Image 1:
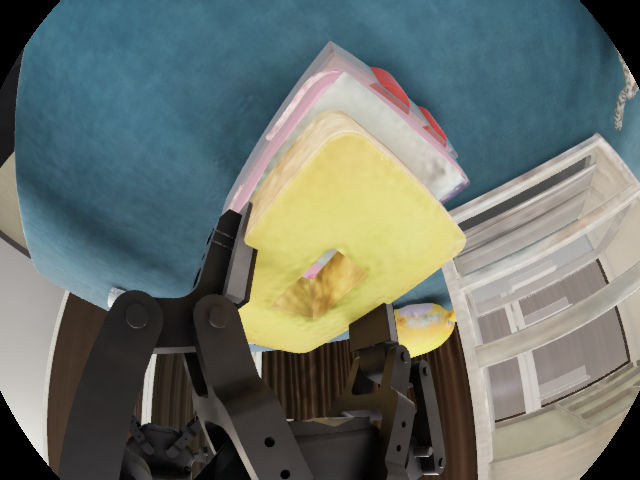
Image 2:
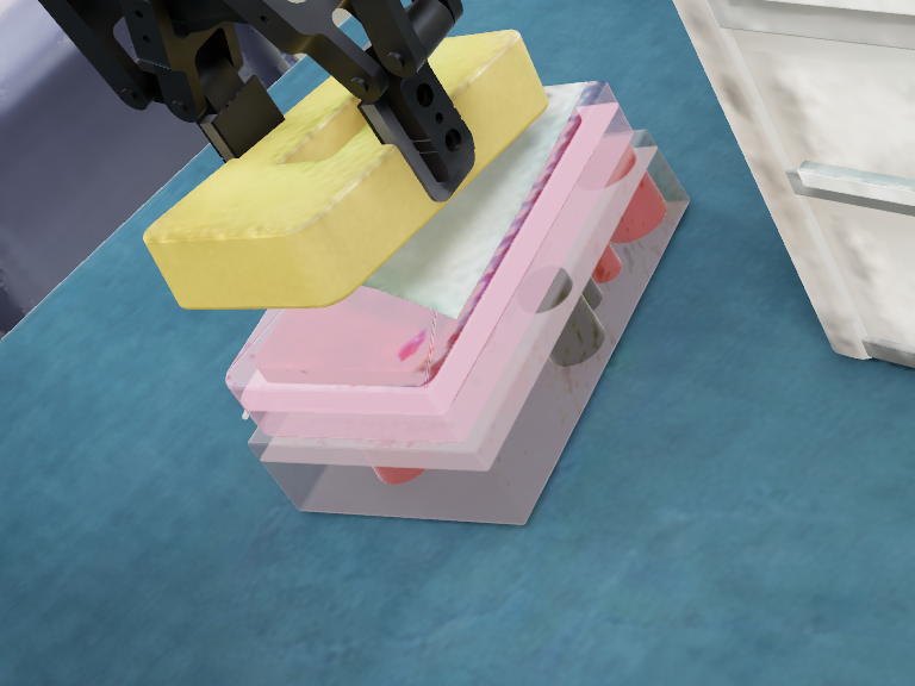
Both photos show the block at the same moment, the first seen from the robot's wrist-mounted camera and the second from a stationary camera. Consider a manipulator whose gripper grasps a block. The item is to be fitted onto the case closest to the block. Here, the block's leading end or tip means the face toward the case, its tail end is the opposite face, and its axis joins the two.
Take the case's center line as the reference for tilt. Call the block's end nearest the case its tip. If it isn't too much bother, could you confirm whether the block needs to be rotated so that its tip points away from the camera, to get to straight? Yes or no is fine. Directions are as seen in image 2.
Yes

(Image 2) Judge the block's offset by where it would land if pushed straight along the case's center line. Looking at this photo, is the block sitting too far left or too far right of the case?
It's sitting too far left.

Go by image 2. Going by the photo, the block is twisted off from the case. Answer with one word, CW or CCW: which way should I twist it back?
CCW

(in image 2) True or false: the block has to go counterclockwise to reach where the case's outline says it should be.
True.

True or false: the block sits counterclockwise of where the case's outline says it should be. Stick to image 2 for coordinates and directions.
False.

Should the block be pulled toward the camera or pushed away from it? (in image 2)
pulled

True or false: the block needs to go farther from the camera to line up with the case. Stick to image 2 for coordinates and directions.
False

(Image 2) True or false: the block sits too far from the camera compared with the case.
True

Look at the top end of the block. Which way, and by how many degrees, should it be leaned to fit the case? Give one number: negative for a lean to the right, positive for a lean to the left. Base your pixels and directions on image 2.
+6°

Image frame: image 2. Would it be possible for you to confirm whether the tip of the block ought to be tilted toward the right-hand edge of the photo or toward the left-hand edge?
It ought to be tilted toward the right-hand edge.

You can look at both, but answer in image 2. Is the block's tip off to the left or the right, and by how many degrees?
The left, 6°
